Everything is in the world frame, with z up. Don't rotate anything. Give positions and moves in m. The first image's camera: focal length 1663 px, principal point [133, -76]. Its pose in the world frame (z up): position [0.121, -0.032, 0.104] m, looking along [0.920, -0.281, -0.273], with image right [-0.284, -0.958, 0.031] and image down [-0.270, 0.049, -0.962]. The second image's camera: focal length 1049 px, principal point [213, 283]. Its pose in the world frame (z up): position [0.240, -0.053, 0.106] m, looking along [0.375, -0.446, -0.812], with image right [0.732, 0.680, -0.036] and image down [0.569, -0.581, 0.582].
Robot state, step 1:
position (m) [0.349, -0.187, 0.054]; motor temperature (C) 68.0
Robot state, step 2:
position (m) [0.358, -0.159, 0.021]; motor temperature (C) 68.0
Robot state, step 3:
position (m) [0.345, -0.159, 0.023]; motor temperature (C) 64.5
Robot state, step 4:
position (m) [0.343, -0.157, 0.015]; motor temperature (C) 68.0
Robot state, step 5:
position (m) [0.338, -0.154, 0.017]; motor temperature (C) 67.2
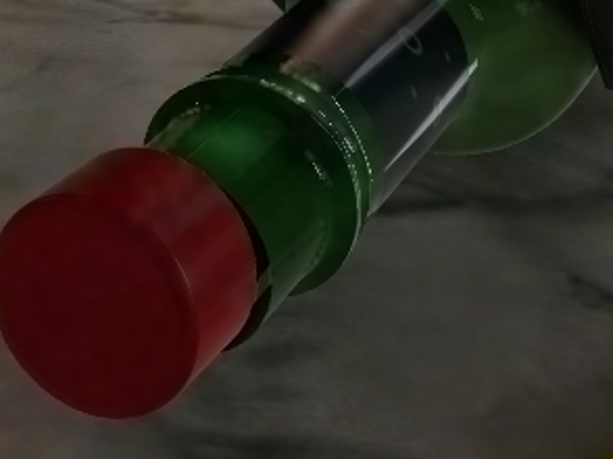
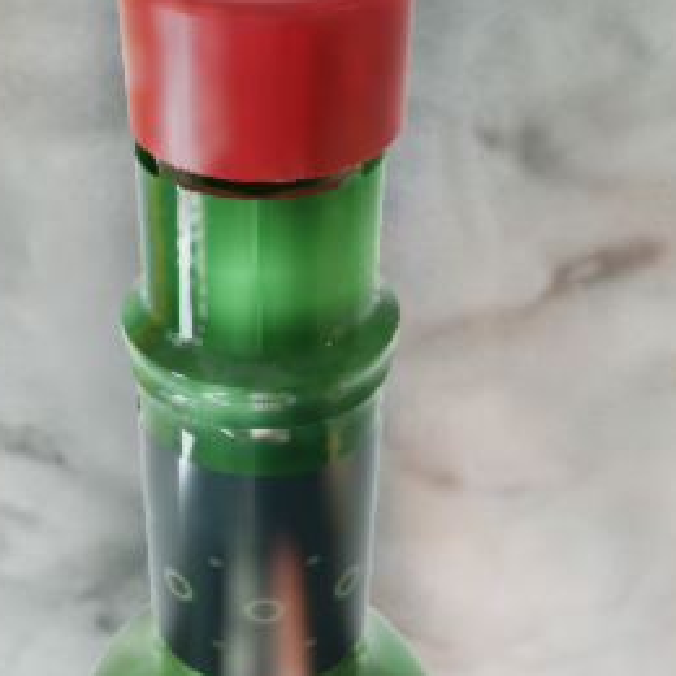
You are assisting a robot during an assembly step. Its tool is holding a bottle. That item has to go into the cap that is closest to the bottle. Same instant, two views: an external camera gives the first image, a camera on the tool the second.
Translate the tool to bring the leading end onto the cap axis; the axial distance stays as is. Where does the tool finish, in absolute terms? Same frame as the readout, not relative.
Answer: [0.338, -0.154, 0.019]
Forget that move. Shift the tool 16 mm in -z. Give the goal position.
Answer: [0.338, -0.154, 0.001]
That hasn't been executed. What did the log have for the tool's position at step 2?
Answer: [0.358, -0.159, 0.021]
